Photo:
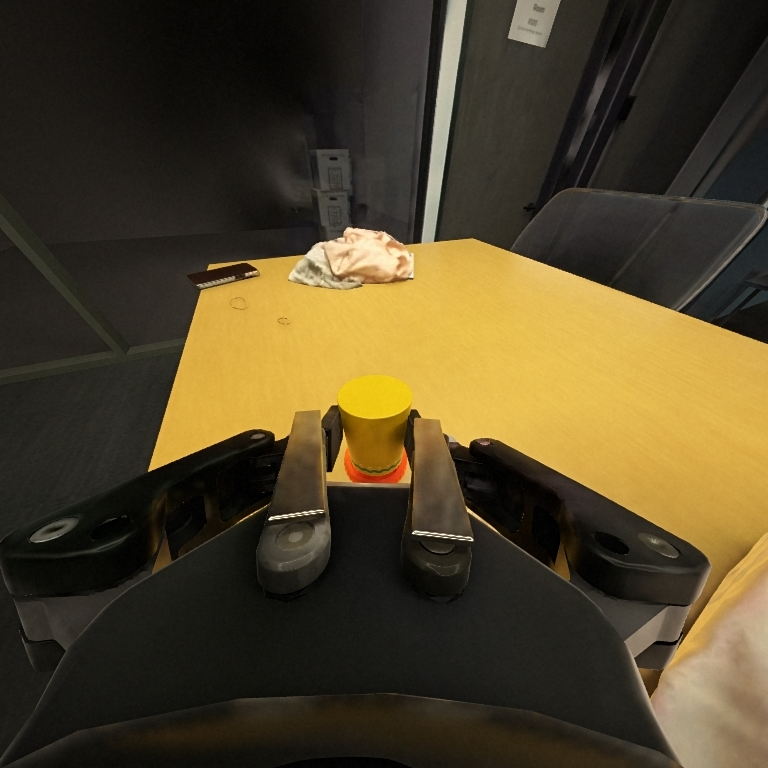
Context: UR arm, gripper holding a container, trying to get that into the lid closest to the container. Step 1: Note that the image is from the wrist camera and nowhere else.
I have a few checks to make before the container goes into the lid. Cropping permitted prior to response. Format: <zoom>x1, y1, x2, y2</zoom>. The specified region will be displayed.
<zoom>270, 320, 500, 550</zoom>
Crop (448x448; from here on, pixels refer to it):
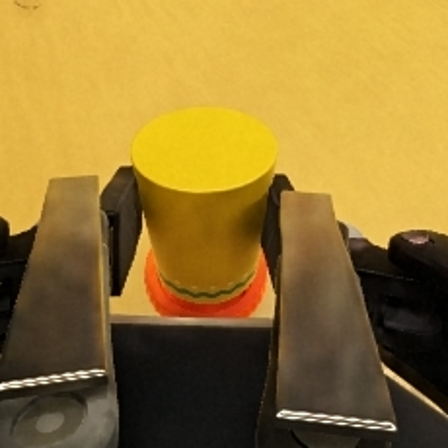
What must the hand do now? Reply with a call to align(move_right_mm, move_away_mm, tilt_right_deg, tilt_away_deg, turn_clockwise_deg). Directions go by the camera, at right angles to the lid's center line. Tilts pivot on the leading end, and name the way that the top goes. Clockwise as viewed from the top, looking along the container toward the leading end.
align(-0.4, 13.2, 1, -11, 0)
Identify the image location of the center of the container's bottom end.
(207, 261)
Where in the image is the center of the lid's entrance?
(206, 263)
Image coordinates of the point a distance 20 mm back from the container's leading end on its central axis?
(206, 218)
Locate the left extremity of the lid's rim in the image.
(156, 264)
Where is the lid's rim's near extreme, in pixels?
(206, 311)
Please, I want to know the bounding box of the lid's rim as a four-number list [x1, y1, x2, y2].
[157, 222, 255, 311]
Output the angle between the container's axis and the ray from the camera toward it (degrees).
41°
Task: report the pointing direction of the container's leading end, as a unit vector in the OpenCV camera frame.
[0.00, 0.84, 0.54]
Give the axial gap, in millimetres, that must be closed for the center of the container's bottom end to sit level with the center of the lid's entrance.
24 mm
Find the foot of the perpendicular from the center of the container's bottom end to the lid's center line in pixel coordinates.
(205, 228)
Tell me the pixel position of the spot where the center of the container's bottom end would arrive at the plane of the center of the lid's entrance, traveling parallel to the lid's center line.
(207, 294)
